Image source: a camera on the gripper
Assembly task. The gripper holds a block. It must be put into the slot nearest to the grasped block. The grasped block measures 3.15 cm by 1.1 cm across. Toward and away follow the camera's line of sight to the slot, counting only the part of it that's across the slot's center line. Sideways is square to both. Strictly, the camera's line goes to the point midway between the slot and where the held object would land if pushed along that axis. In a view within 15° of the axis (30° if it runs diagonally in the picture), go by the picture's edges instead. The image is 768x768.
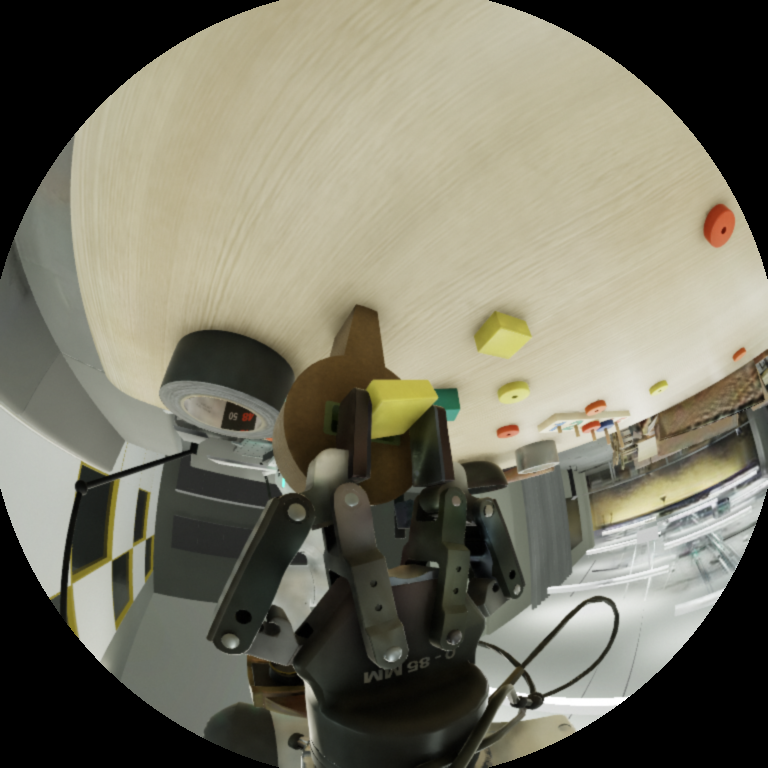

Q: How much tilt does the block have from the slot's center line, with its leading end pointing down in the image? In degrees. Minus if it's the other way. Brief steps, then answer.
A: Leading end at (374, 428)
30 mm back along its center line: (405, 391)
If it were straight, that would be at (408, 405)
The difference has a component of 13.4 px up in the image
At about 2.43 px/mm, that's 13.4 / 2.43 = 5.5 mm
Its back end leans asin(5.5 / 30) = 11° that way, so its leading end points down in the image
=> 11
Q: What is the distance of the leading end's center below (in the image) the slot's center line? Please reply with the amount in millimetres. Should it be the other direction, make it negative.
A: 4.9
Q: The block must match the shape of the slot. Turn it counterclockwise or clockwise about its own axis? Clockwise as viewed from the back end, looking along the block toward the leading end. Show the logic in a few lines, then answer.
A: Across its leading end, its midline runs from (370, 419) to (378, 438)
Matched to the slot, that would run from (373, 419) to (375, 438)
So it's rolled about 17° counterclockwise
=> clockwise
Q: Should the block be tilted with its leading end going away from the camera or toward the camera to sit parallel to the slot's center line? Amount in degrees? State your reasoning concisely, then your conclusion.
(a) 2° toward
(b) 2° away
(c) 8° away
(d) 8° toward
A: Leading end at (374, 428)
30 mm back along its center line: (405, 391)
If it were straight, that would be at (408, 405)
The difference has a component of 7.3 px away from the camera
At about 1.79 px/mm, that's 7.3 / 1.79 = 4.1 mm
Its back end leans asin(4.1 / 30) = 8° that way, so its leading end points toward the camera
=> c
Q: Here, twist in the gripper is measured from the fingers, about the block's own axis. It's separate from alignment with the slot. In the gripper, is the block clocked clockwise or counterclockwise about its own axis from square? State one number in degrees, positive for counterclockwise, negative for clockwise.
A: 18
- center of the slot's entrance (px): (364, 424)
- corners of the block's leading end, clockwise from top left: (342, 422), (395, 416), (403, 434), (350, 442)
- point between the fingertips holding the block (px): (392, 402)
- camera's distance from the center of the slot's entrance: 13.9 cm
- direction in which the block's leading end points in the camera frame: [-0.46, 0.63, 0.63]
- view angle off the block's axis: 42°
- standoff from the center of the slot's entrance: 4.9 mm
